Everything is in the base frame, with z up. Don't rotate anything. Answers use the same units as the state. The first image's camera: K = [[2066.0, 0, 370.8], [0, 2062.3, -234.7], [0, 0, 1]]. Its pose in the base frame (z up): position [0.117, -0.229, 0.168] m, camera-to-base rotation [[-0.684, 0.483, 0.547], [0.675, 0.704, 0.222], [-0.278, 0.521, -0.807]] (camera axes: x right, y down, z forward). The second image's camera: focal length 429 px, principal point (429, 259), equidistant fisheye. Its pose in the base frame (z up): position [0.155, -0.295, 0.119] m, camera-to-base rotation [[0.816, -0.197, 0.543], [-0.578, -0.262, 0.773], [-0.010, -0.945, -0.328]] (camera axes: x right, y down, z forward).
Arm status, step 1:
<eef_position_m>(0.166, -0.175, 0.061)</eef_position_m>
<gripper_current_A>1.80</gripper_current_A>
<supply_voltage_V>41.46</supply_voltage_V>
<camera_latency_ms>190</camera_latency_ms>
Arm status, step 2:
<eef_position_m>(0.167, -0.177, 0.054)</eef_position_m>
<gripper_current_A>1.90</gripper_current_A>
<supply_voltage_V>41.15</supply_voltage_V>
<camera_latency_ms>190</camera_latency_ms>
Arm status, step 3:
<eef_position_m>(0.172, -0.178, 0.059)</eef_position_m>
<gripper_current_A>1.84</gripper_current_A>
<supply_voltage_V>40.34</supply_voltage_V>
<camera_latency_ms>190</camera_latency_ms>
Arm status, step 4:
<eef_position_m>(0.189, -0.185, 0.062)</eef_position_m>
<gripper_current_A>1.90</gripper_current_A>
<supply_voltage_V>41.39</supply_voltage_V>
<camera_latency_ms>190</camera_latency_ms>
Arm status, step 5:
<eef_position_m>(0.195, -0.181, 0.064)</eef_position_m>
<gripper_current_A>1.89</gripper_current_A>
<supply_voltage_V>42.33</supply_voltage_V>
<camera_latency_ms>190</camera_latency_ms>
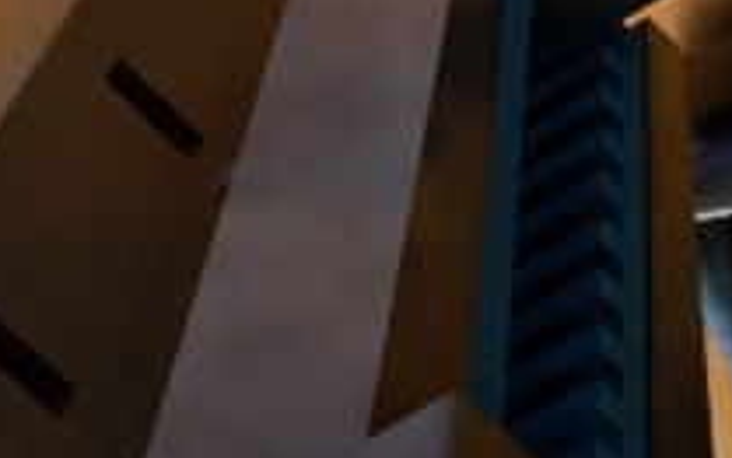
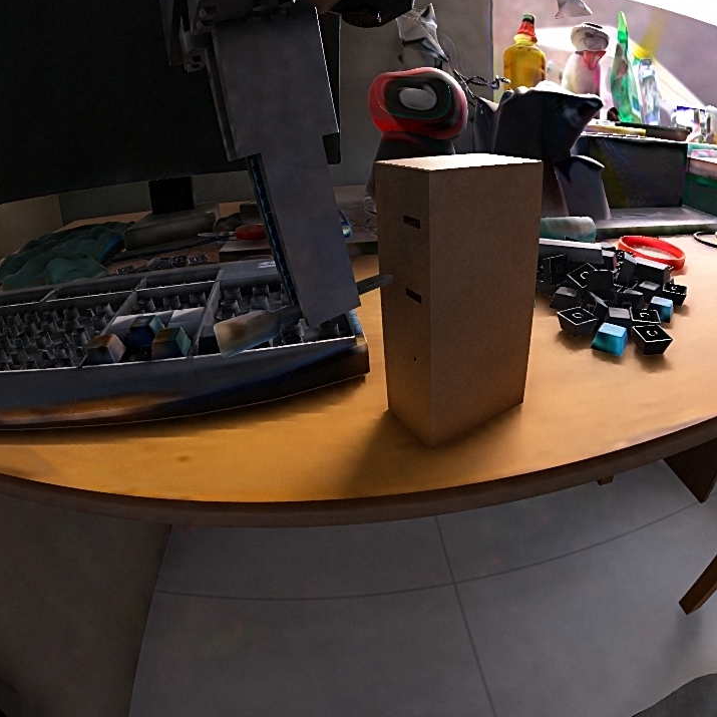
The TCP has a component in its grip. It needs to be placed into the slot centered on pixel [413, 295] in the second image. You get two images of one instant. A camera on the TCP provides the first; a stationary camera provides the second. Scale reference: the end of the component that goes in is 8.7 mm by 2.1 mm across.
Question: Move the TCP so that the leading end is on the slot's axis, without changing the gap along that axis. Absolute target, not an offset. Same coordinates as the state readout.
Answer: (0.195, -0.189, 0.059)
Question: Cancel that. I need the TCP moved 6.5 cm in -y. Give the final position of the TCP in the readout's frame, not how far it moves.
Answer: (0.195, -0.246, 0.064)
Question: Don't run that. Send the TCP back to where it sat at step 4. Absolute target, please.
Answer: (0.189, -0.185, 0.062)
